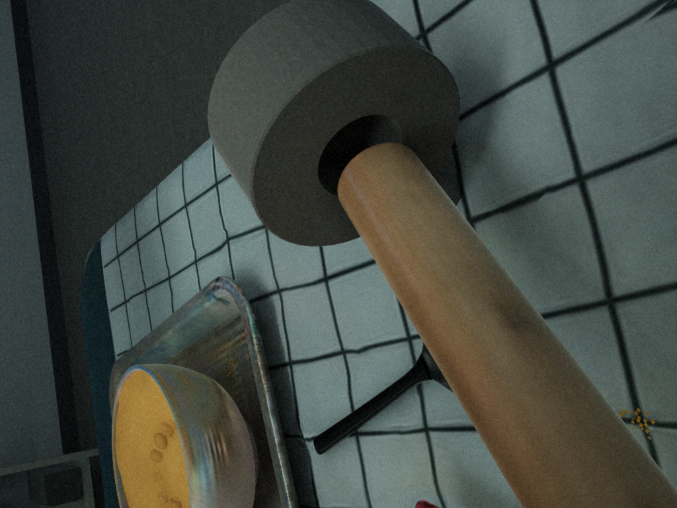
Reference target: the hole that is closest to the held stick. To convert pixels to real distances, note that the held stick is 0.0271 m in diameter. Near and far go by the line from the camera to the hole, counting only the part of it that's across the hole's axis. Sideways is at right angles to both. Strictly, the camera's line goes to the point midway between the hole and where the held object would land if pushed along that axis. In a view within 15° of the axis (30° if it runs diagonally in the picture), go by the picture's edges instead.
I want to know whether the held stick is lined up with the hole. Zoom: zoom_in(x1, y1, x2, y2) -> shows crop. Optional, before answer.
zoom_in(210, 50, 600, 440)
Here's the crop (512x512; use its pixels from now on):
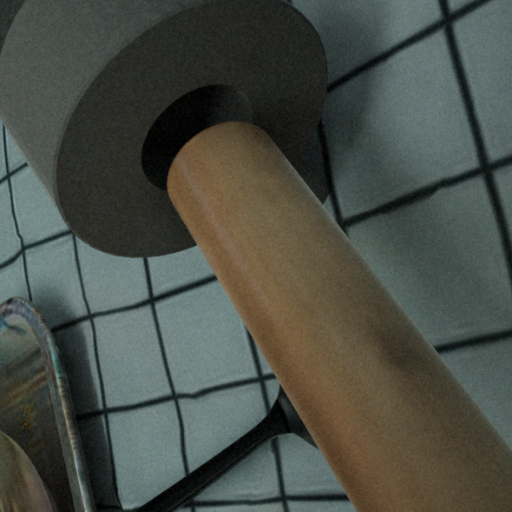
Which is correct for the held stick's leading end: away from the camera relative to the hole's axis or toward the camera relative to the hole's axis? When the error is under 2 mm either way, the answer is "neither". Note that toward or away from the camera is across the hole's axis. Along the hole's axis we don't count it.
away
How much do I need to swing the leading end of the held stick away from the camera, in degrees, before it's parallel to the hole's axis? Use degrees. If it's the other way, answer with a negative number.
-6
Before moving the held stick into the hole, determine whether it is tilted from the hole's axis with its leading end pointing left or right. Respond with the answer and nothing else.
right
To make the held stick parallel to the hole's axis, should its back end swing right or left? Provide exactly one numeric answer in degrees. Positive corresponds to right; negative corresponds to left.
4
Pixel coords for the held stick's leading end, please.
(219,168)
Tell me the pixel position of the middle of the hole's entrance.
(198,140)
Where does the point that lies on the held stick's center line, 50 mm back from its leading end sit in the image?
(320,315)
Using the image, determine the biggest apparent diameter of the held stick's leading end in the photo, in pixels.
117 px
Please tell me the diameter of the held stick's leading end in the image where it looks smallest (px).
83 px
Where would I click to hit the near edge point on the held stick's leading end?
(191,134)
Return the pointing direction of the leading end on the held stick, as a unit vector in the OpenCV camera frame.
[-0.36, -0.65, 0.67]
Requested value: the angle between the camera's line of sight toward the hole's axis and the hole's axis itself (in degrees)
48 degrees
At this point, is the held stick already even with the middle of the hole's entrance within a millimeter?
no
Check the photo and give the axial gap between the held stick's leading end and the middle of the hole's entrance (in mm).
7.2 mm
